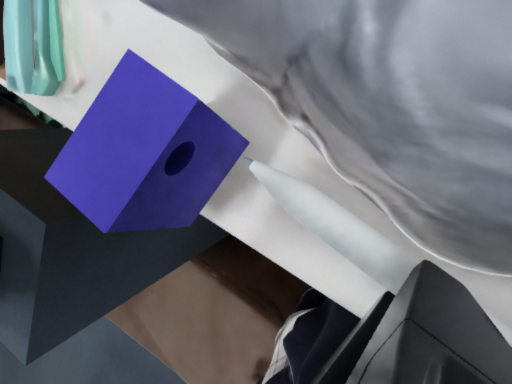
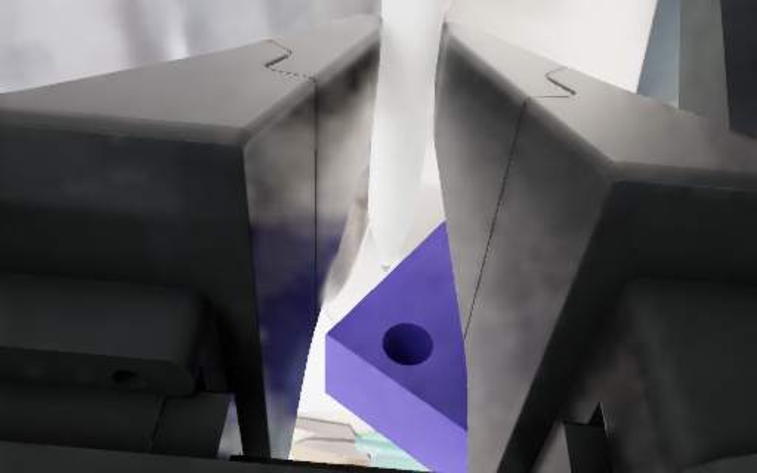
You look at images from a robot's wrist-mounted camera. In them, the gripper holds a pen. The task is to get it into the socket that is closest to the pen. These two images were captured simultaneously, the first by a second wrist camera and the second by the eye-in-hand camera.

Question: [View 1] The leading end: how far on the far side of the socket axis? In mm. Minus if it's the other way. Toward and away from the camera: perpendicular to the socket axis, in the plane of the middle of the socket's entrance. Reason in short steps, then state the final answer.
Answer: View 1: leading end at (243, 157), socket at (180, 158)
View 2: leading end at (385, 271), socket at (407, 343)
Let g be the gap along the axis, d the offset away from view 1's camera, and s the offset downward in view 1
s ≈ -11.4 mm
In view 1 it looks 13.5 mm out along the axis: 0.89 g + 0.46 d + 0.03 s = 13.5
In view 2 it looks -7.6 mm across the axis (right is positive): 0.56 d + 0.83 s = -7.6
Solving: g = 13.8 mm, d = 3.3 mm
Final answer: 3.3
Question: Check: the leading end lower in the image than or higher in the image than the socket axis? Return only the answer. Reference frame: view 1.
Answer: higher
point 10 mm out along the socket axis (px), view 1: (205, 178)
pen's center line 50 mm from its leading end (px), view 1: (392, 268)
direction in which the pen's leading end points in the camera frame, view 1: [-0.77, -0.59, 0.23]
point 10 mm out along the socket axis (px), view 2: (411, 317)
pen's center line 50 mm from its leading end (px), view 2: (404, 86)
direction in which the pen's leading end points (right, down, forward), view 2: [-0.06, 0.69, 0.72]
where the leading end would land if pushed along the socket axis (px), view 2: (381, 308)
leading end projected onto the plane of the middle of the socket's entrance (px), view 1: (207, 131)
